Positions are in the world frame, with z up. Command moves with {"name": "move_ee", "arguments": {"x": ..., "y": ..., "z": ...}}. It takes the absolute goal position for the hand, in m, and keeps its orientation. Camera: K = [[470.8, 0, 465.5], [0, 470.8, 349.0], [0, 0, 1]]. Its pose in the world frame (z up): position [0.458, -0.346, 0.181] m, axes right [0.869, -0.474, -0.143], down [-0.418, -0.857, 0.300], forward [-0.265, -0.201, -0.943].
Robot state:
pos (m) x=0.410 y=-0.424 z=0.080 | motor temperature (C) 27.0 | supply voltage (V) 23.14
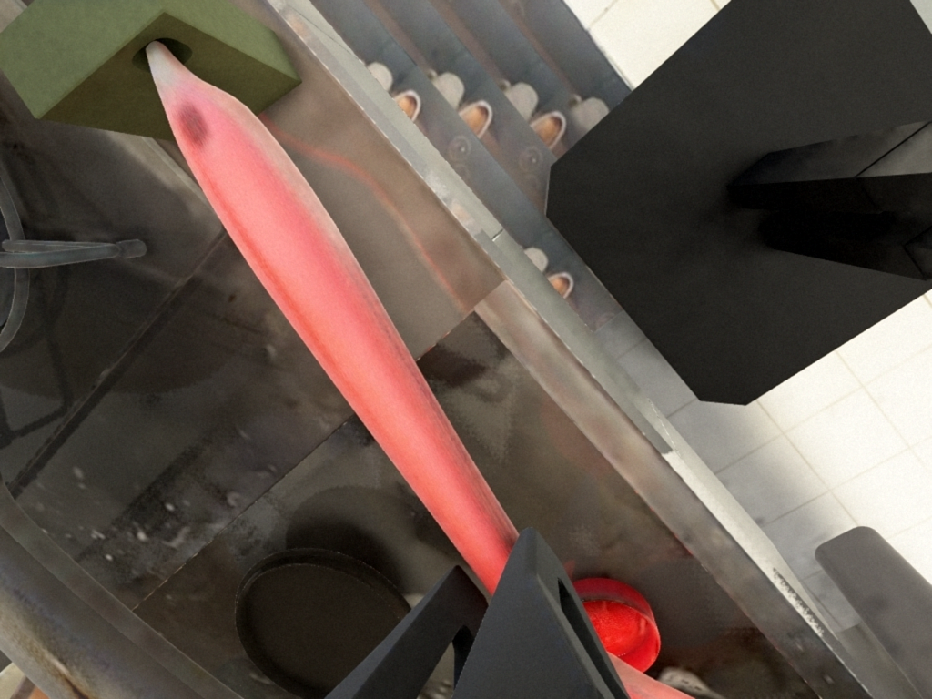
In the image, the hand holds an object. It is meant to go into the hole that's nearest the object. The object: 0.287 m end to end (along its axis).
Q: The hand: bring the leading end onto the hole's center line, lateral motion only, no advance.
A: {"name": "move_ee", "arguments": {"x": 0.407, "y": -0.424, "z": 0.074}}
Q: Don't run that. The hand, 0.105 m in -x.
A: {"name": "move_ee", "arguments": {"x": 0.305, "y": -0.424, "z": 0.080}}
